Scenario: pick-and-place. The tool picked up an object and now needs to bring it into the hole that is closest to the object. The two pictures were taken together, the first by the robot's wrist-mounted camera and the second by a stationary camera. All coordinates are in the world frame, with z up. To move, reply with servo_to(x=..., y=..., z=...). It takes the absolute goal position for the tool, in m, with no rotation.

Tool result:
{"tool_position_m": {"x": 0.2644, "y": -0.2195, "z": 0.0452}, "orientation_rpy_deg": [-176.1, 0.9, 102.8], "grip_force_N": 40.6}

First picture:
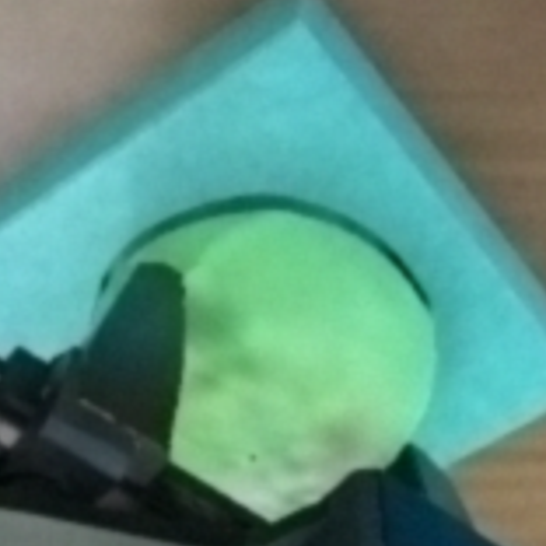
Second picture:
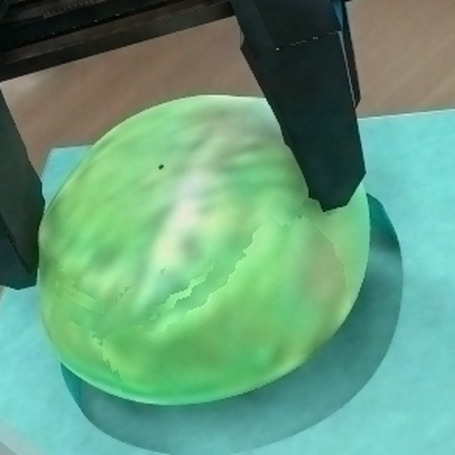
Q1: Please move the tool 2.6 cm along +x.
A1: servo_to(x=0.2904, y=-0.2195, z=0.0452)

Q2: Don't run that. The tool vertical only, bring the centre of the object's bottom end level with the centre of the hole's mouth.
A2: servo_to(x=0.2644, y=-0.2195, z=0.0380)
